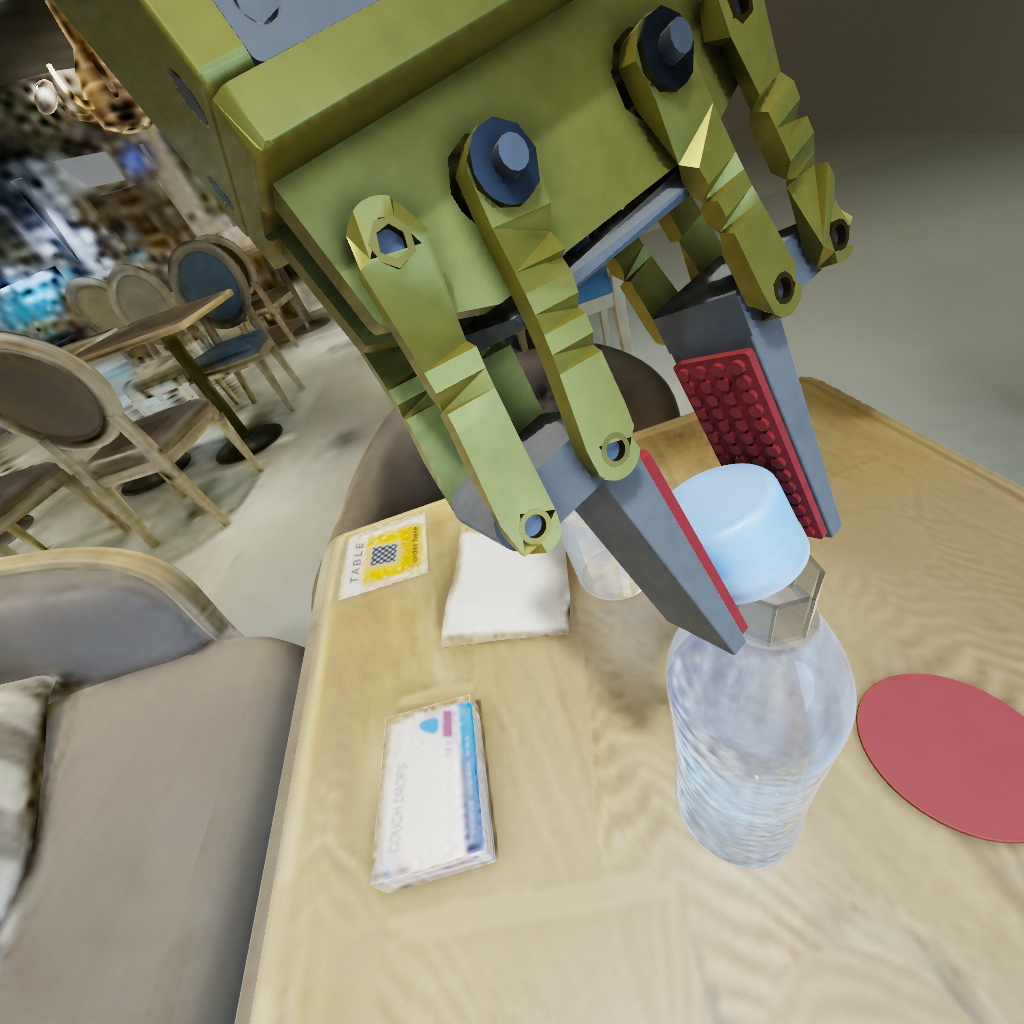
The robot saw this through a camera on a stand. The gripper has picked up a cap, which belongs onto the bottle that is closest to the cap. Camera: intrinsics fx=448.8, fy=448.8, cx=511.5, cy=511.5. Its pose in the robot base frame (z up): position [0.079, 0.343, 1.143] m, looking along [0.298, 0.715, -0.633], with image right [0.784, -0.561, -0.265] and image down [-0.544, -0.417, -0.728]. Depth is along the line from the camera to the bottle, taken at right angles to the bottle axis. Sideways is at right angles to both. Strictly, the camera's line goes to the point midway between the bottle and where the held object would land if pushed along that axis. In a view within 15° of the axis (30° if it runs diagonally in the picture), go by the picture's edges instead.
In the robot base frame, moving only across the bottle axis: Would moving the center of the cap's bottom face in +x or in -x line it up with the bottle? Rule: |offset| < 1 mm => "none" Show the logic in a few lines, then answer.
Move right ≈ 6.6 mm, along [0.48, -0.88, 0.00]
Move away from the camera ≈ 6.3 mm, along [0.88, 0.48, 0.00]
x: 6.6 × 0.48 + 6.3 × 0.88 = 8.7 mm
Final answer: +x

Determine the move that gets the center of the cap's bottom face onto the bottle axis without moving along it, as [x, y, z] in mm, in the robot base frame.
[8.6, -2.8, 0.0]

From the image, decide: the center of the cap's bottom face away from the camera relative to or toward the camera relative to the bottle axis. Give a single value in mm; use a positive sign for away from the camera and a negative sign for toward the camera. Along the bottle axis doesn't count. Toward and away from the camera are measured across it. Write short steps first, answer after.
Lower end at (743, 561), bottle at (769, 570)
Gap along the axis ≈ 9.3 mm
Pushed straight on, it lands at (741, 583)
Its miss has a component of 17.0 px toward the camera
Scale that way ≈ 2.72 px/mm
Offset = 17.0 / 2.72 = 6.2 mm
Final answer: -6.2

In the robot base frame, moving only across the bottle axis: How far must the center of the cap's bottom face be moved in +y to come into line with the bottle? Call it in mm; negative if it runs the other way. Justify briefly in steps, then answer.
Move right ≈ 6.6 mm, along [0.48, -0.88, 0.00]
Move away from the camera ≈ 6.3 mm, along [0.88, 0.48, 0.00]
y: 6.6 × -0.88 + 6.3 × 0.48 = -2.8 mm
Final answer: -2.8

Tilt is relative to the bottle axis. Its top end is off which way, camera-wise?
Away from the camera.

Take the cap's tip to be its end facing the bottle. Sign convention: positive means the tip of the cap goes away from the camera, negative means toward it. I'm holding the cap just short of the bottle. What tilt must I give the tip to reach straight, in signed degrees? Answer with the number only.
3

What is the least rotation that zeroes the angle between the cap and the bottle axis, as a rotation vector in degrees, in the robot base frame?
[22, 9, 0]

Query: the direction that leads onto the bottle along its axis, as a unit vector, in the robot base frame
[0.00, 0.00, -1.00]

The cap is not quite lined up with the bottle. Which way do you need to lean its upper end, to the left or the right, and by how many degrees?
To the right, 24°

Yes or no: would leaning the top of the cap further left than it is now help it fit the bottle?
no

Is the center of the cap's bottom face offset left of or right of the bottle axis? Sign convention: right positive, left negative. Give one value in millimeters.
-6.6

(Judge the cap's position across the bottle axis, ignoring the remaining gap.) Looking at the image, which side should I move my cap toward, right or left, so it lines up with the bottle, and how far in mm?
Right, 6.6 mm
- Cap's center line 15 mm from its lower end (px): (720, 520)
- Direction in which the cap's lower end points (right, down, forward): [0.58, 0.74, 0.35]
